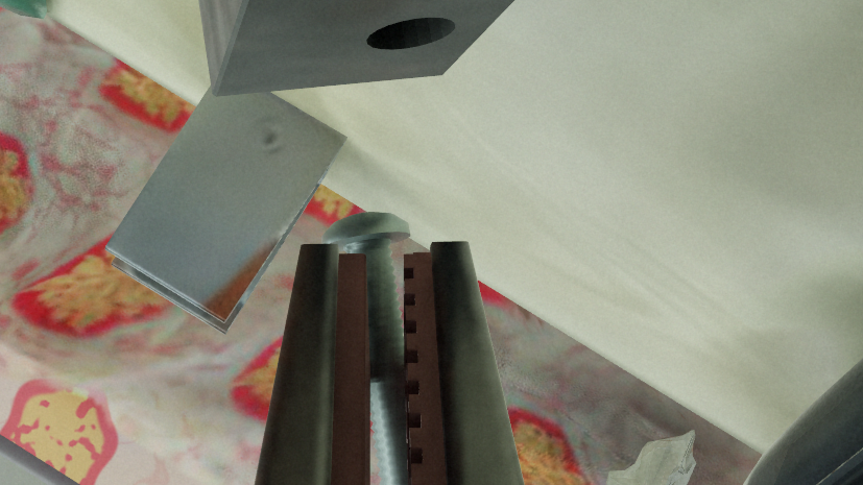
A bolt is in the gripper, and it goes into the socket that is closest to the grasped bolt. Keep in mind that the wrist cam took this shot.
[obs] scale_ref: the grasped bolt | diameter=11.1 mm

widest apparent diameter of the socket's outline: 90 px
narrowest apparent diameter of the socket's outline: 28 px

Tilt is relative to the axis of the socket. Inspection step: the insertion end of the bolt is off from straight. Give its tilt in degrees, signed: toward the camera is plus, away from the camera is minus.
-2°
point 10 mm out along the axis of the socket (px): x=424, y=106
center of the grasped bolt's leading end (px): x=362, y=215

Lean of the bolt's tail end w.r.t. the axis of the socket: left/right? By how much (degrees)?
1° left
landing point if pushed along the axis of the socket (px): x=333, y=38
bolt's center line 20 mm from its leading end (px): x=387, y=374
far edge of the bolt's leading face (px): x=365, y=222
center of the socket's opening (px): x=411, y=34
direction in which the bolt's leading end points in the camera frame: [-0.15, -0.97, 0.20]
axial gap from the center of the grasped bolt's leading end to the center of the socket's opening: 23.4 mm
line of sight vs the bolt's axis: 79°

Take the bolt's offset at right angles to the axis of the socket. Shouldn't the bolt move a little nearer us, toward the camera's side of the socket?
No

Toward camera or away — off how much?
3.8 mm toward the camera.
